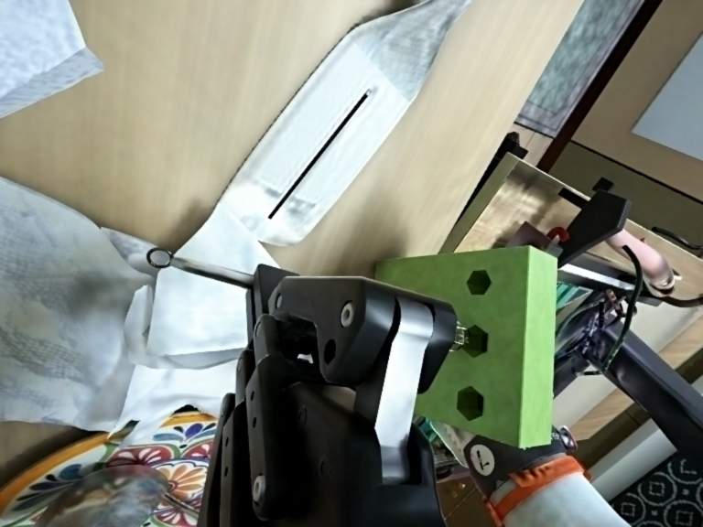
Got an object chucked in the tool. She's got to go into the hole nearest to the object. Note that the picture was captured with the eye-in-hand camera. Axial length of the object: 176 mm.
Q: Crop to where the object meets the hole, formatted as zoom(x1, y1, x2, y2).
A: zoom(420, 280, 520, 380)
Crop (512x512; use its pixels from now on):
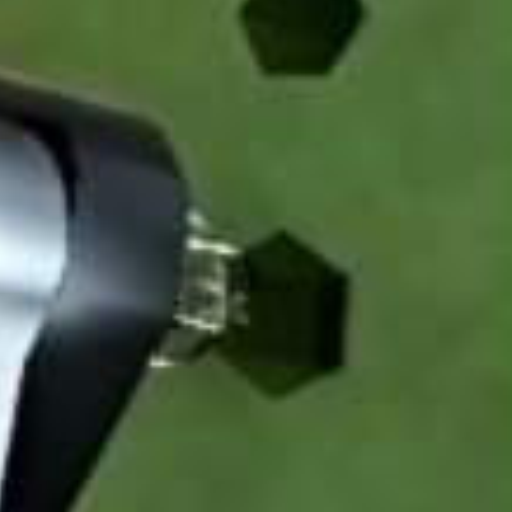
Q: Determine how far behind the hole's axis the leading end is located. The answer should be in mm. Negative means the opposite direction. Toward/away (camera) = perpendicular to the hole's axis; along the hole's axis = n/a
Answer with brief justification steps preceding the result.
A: Leading end at (239, 303), hole at (277, 314)
Gap along the axis ≈ 2.6 mm
Pushed straight in, it lands at (252, 305)
Its miss has a component of 26.2 px away from the viewer
Scale that way ≈ 7.49 px/mm
Offset = 26.2 / 7.49 = 3.5 mm
Answer: 3.5
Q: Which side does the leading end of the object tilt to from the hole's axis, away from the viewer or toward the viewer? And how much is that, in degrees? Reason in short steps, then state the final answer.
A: Leading end at (239, 303)
10 mm back along its center line: (175, 286)
If it were straight, that would be at (186, 295)
The difference has a component of 13.3 px away from the viewer
At about 7.37 px/mm, that's 13.3 / 7.37 = 1.8 mm
Its rear end leans asin(1.8 / 10) = 10° that way, so its leading end points toward the viewer
Answer: toward, 10°
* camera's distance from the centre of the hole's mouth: 24.5 cm
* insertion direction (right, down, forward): [0.77, 0.21, 0.60]
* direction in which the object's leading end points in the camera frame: [0.86, 0.28, 0.43]
